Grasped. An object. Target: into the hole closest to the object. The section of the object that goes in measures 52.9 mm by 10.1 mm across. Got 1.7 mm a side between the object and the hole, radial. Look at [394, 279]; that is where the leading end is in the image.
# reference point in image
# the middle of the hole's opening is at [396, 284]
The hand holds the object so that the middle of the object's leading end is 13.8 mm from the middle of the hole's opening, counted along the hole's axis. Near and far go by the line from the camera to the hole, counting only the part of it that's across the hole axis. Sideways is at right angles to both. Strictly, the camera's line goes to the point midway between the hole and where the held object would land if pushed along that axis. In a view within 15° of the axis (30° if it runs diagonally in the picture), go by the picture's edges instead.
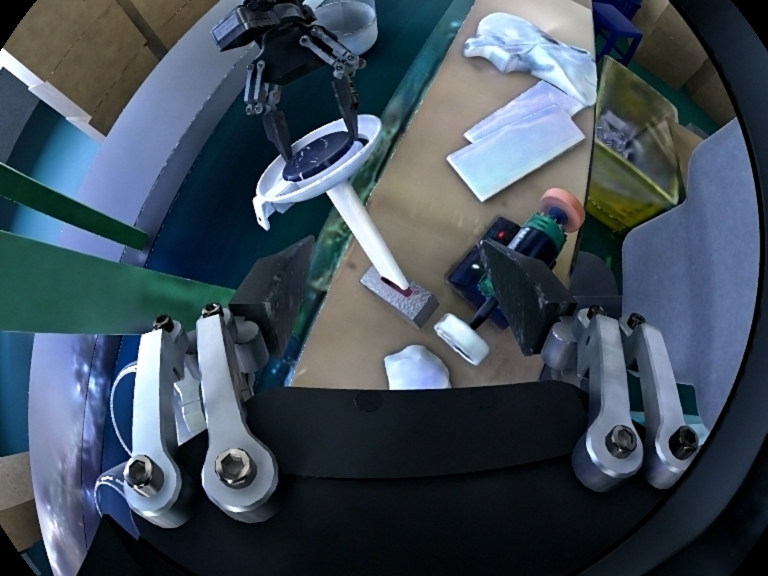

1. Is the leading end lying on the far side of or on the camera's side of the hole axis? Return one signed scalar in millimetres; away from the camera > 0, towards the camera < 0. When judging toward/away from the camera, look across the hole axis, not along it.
-1.9
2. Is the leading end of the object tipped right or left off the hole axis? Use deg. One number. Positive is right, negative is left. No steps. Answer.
-4.6
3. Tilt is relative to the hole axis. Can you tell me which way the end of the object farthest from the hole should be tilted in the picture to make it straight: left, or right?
Left
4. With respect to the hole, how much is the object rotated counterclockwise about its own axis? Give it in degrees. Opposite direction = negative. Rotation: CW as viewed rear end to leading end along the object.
-0.4
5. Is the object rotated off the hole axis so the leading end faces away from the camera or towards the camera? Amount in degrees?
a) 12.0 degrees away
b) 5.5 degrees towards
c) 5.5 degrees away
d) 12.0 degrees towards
b
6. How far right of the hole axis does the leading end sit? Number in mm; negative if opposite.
1.7
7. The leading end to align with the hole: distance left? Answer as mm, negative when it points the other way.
1.7
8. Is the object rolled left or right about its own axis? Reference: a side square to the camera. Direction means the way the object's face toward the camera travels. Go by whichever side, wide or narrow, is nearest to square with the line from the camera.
right
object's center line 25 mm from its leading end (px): [387, 267]
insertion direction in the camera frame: [0.40, 0.46, 0.79]
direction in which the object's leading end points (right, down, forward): [0.38, 0.57, 0.73]
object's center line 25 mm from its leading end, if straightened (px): [386, 270]
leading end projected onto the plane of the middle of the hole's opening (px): [398, 284]
